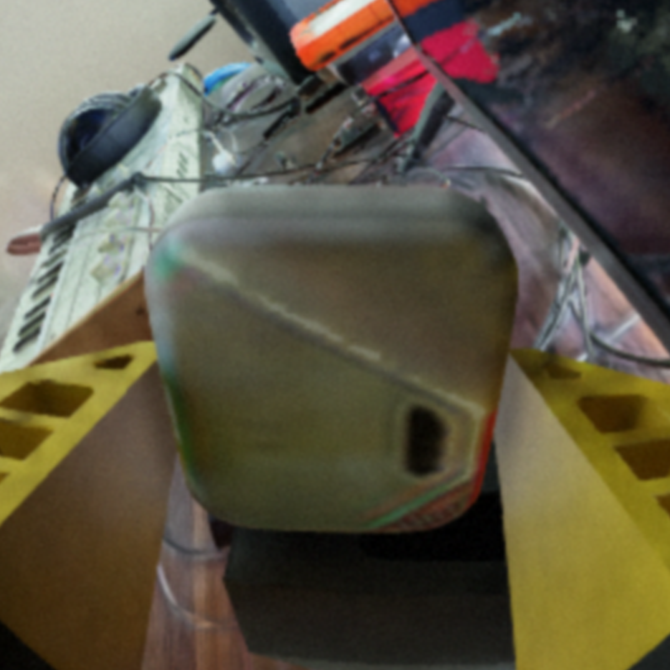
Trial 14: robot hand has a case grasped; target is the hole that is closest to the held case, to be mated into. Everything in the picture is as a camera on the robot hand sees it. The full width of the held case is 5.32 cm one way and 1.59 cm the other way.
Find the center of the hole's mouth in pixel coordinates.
(493, 525)
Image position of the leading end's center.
(333, 507)
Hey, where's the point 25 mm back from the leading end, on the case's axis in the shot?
(332, 417)
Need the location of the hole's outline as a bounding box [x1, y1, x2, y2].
[357, 487, 622, 558]
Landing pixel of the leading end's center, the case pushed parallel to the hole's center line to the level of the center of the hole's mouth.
(333, 518)
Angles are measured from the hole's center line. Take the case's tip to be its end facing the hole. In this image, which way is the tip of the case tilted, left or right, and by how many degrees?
Right, 3 degrees
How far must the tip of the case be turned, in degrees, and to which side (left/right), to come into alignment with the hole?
3 degrees, left
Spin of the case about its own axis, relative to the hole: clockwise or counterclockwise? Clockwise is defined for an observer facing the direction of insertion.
Counterclockwise
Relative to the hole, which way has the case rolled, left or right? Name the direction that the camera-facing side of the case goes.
Right
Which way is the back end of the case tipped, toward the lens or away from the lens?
Away from the lens
